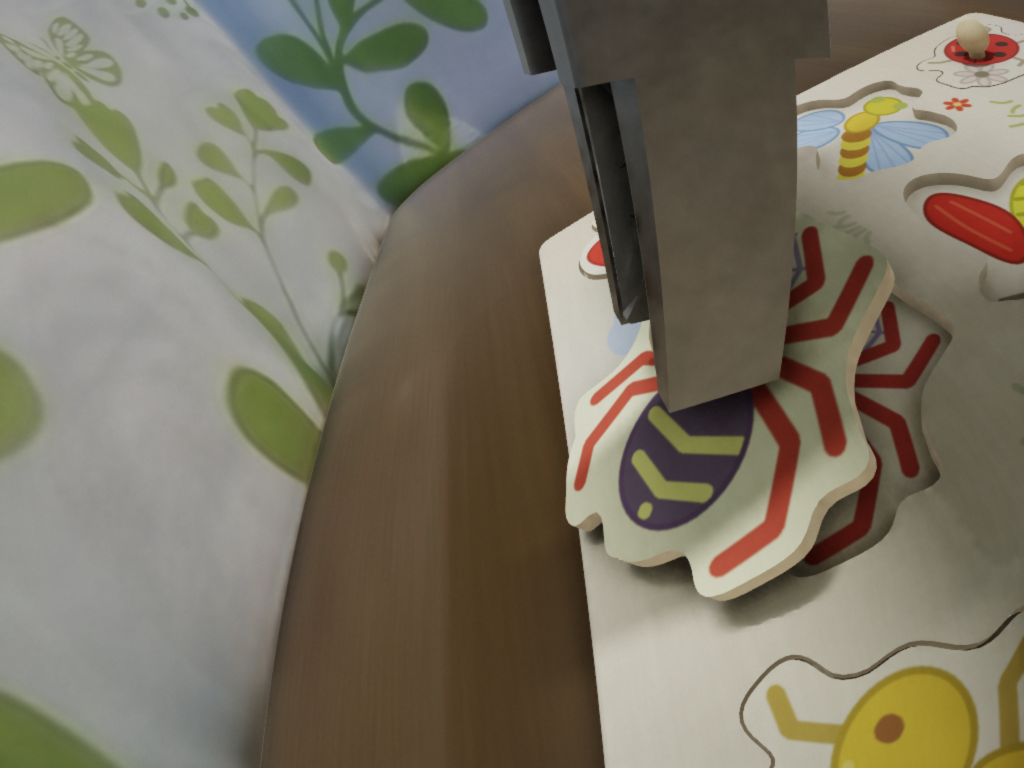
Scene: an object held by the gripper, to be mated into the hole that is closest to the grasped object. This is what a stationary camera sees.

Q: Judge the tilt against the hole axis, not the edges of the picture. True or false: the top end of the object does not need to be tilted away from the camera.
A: False
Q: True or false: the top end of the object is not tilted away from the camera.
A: True
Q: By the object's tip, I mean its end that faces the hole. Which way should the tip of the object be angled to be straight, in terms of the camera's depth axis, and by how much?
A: Toward the camera, 3°
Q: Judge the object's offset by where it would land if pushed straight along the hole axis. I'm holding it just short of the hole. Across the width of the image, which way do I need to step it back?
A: To the right.
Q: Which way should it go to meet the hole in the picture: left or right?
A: Right
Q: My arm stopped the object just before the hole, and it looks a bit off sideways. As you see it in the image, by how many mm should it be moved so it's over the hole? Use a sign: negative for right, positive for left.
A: -11.2 mm
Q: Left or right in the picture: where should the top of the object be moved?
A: Right
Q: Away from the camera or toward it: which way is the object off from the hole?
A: toward
